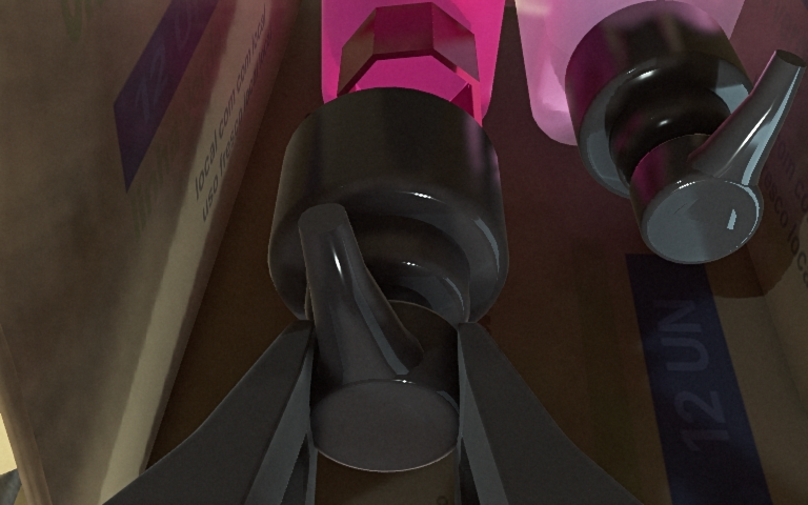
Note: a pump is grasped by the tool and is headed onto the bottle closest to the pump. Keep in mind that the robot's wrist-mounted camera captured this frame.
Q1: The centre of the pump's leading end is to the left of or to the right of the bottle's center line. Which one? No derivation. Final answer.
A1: left

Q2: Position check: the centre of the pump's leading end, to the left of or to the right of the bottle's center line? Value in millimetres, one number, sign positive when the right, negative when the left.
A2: -3

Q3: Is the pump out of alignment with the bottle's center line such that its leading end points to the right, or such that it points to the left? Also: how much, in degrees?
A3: 0 deg

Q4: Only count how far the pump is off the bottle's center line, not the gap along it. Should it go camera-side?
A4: No.

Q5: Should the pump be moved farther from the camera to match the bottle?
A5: Yes

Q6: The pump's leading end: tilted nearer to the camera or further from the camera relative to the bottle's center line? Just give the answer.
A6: nearer

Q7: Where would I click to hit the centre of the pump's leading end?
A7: (390, 179)

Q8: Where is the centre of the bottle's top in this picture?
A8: (410, 114)

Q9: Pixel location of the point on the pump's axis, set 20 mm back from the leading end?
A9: (388, 264)

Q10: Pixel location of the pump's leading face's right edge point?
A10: (498, 181)

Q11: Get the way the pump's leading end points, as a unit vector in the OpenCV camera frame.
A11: [0.00, -0.68, 0.73]

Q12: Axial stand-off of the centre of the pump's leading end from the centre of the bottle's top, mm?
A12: 32 mm

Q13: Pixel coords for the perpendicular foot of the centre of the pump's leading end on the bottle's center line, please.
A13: (409, 217)
